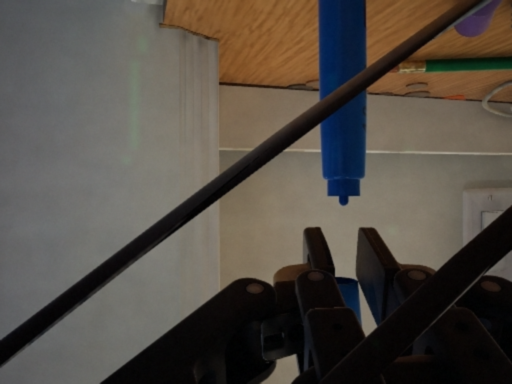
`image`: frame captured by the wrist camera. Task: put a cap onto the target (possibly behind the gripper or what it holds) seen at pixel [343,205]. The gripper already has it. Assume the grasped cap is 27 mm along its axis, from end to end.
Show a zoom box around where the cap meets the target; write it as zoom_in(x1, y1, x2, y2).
zoom_in(270, 170, 400, 300)
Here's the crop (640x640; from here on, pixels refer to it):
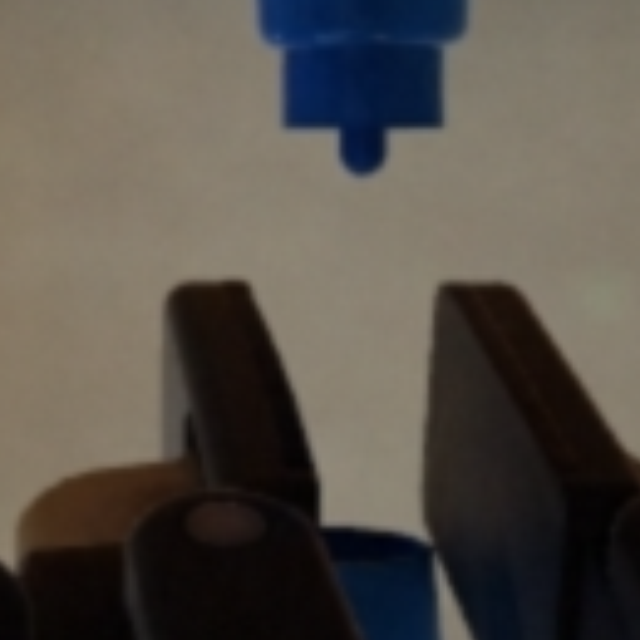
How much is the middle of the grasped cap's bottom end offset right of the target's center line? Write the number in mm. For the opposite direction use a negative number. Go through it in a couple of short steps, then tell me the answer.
Leading end at (341, 543), target at (363, 172)
Gap along the axis ≈ 29.6 mm
Pushed straight on, it lands at (338, 171)
Its miss has a component of 25.6 px left
Scale that way ≈ 12.97 px/mm
Offset = 25.6 / 12.97 = 2.0 mm
So: -2.0
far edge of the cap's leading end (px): (341, 525)
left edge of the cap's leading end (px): (248, 540)
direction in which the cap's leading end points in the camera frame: [-0.01, -1.00, 0.00]
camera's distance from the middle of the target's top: 16.4 cm
